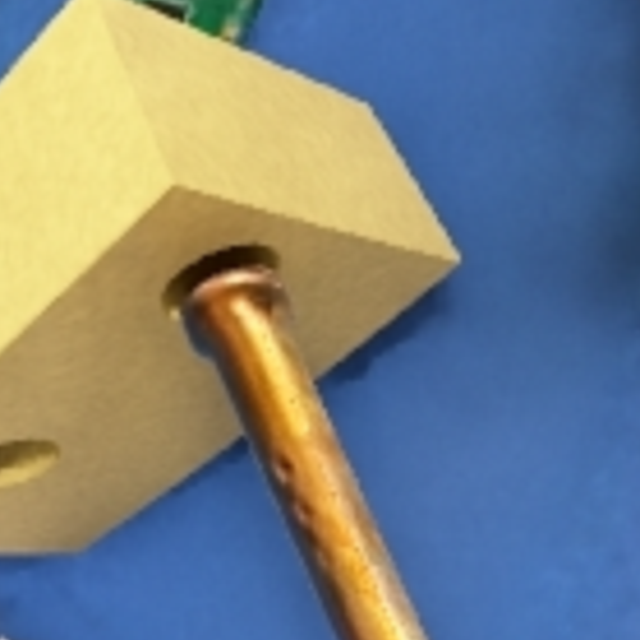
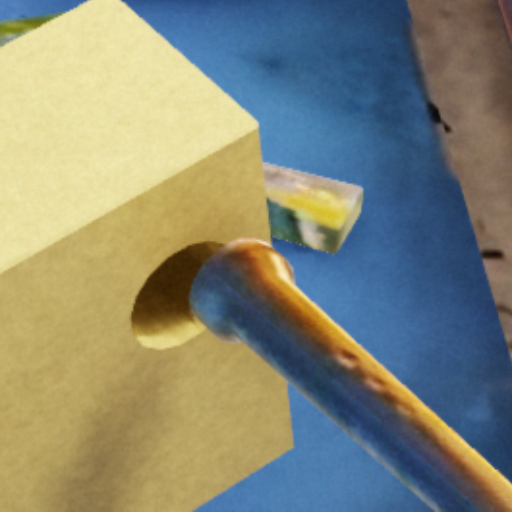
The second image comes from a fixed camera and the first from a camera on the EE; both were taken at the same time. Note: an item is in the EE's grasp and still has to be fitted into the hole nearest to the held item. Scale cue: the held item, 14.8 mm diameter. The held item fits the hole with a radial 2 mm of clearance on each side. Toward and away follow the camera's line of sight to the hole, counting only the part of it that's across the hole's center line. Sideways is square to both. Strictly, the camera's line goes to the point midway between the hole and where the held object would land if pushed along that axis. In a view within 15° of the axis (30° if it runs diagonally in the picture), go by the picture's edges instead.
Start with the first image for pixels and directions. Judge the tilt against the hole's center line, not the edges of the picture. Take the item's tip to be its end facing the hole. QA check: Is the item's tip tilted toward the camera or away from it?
The tip is tilted 2° away from the camera.

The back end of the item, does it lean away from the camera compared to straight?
No

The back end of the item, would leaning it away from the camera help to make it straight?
Yes

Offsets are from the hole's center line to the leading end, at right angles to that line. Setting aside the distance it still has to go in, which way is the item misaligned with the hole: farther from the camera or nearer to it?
Nearer

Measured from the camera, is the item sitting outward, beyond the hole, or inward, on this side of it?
Inward
